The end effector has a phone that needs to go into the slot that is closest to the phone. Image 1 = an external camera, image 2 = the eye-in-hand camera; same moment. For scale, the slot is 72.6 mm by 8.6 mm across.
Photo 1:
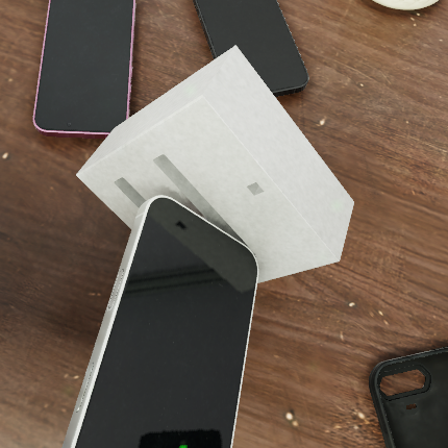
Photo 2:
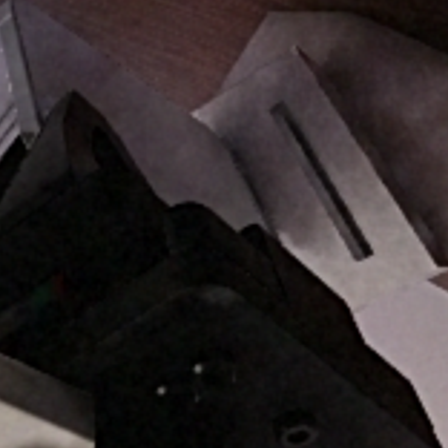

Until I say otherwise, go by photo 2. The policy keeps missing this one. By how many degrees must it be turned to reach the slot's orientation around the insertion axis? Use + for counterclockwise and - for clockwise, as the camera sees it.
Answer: -4°

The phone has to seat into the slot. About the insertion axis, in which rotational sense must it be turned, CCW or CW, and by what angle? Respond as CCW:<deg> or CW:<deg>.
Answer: CW:4

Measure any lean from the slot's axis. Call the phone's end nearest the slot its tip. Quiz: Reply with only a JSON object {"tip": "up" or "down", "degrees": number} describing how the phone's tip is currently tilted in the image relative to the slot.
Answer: {"tip": "down", "degrees": 11}

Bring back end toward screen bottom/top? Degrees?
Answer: Toward screen bottom, 11°

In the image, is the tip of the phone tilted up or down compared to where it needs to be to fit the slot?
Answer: down

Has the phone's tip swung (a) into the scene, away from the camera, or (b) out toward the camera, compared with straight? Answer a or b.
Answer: b

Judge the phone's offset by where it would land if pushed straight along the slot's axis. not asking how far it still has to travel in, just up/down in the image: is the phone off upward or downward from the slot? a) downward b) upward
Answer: b

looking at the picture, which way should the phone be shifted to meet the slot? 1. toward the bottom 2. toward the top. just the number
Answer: 1

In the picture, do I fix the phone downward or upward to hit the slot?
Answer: Fix it downward in the picture.

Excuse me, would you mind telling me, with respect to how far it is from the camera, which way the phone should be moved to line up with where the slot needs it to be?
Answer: Nearer the camera

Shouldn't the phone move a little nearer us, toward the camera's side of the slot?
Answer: Yes

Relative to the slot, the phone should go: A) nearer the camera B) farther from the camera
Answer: A
